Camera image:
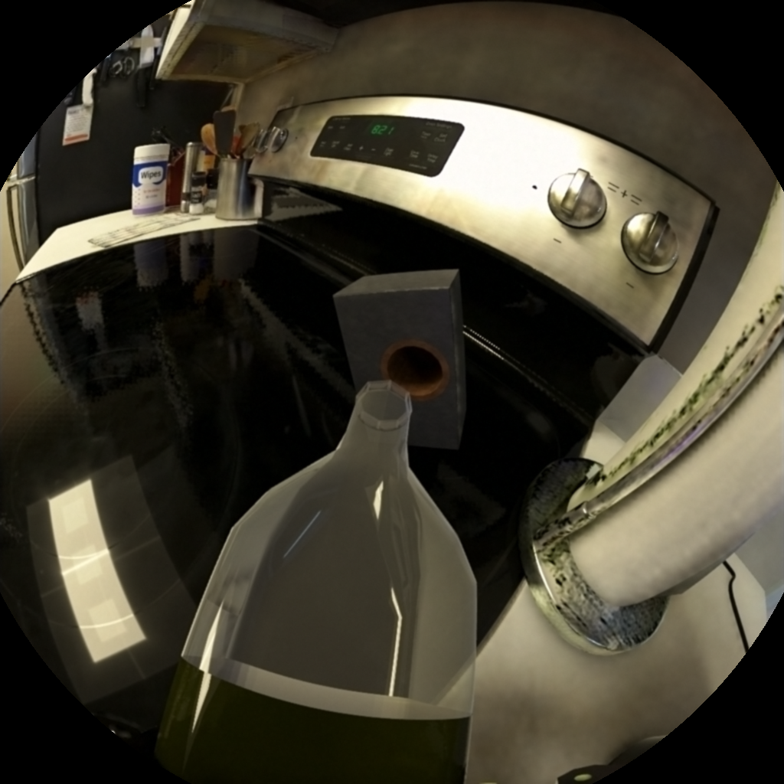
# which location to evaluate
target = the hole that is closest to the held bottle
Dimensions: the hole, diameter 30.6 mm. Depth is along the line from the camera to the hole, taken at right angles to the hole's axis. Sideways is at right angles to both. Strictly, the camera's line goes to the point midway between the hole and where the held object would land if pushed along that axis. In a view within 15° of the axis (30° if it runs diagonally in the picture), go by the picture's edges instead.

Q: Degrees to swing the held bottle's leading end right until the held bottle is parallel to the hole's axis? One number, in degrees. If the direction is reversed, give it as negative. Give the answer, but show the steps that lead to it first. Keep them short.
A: Leading end at (384, 402)
50 mm back along its center line: (363, 496)
If it were straight, that would be at (336, 488)
The difference has a component of 27.5 px right
At about 3.02 px/mm, that's 27.5 / 3.02 = 9.1 mm
Its tail end leans asin(9.1 / 50) = 10° that way, so its leading end points left
Answer: 10
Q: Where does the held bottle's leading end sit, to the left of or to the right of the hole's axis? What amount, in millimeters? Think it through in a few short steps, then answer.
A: Leading end at (384, 402), hole at (414, 371)
Gap along the axis ≈ 33.6 mm
Pushed straight in, it lands at (404, 366)
Its miss has a component of 11.6 px left
Scale that way ≈ 1.87 px/mm
Offset = 11.6 / 1.87 = 6.2 mm
Answer: Left, 6.2 mm
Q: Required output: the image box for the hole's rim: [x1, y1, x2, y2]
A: [387, 346, 442, 395]
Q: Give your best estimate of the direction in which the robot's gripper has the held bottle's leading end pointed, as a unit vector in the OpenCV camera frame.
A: [0.12, -0.60, 0.79]
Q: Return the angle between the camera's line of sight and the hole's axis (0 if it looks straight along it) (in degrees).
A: 34 degrees
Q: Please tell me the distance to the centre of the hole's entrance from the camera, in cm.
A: 16.3 cm
